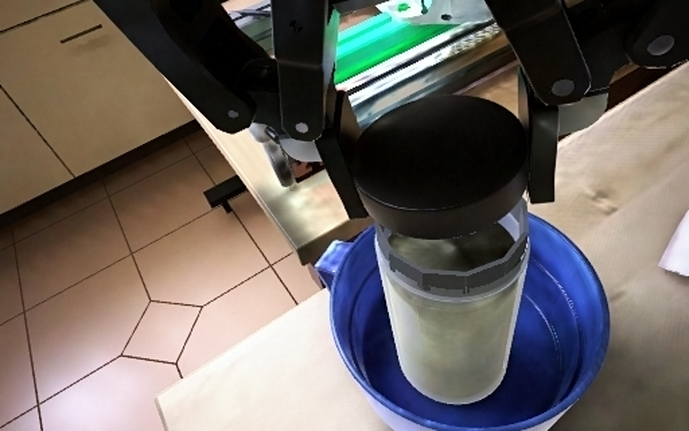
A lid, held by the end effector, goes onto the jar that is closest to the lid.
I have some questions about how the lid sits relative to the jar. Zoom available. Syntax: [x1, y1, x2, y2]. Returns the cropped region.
[330, 50, 640, 360]
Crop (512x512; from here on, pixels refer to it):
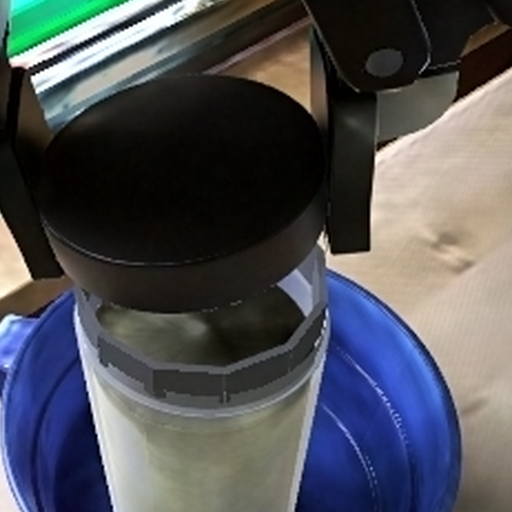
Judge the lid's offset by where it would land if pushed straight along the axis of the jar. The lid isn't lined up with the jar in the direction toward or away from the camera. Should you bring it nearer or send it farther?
Nearer
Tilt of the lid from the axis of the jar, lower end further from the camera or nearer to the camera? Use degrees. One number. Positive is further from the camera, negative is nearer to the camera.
1.7
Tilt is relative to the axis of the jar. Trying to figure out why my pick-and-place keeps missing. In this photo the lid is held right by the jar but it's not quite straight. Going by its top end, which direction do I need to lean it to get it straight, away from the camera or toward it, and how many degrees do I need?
Away from the camera, 1.7°
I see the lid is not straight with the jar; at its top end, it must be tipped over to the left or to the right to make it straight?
It must be tipped to the right.
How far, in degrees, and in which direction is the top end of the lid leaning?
7.4° to the left
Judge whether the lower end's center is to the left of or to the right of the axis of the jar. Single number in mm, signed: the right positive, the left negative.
-2.9
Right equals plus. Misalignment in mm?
-2.9 mm
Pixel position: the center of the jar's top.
[197, 270]
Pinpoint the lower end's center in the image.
[181, 209]
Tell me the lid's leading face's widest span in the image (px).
278
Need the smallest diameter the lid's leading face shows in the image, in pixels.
193
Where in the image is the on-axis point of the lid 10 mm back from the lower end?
[174, 171]
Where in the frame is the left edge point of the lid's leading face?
[51, 223]
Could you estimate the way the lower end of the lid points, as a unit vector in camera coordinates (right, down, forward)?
[0.29, 0.63, 0.72]
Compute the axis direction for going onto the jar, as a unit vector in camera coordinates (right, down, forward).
[0.16, 0.66, 0.73]
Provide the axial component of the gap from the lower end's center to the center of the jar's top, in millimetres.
4.2
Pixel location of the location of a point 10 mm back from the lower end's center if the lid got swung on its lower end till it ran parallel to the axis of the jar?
[181, 169]
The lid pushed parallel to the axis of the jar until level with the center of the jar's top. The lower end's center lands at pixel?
[182, 224]
